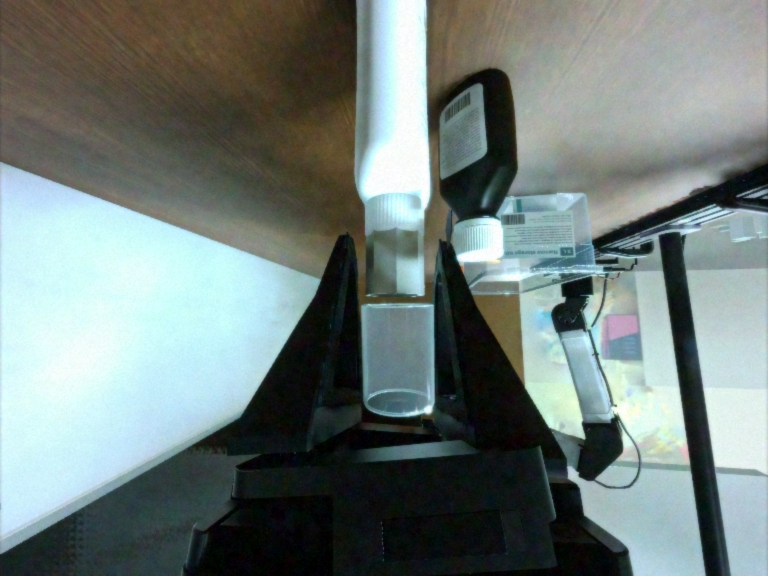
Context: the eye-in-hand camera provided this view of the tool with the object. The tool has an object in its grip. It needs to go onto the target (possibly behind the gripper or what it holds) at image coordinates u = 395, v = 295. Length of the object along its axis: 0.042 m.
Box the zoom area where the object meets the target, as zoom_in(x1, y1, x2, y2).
zoom_in(320, 240, 480, 400)
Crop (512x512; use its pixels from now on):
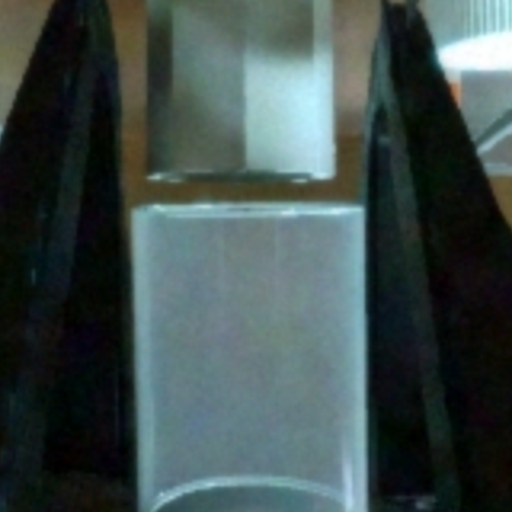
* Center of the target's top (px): (240, 176)
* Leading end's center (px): (247, 205)
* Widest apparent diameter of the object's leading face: 232 px
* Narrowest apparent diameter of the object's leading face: 7 px
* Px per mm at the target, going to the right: 7.3
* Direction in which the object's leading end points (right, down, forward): [-0.02, -1.00, 0.03]
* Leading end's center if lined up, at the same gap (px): (240, 206)
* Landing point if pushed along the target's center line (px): (246, 175)
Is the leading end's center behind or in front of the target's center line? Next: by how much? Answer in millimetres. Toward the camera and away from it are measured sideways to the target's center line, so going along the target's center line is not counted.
Can't tell exactly from this view: somewhere between 16 mm in front and 9 mm behind. I'd look again from closer, or from another side.
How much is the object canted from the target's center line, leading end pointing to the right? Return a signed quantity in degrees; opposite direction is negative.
-1
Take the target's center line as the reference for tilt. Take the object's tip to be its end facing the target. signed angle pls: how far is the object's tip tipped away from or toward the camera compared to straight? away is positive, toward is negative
-4°
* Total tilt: 4°
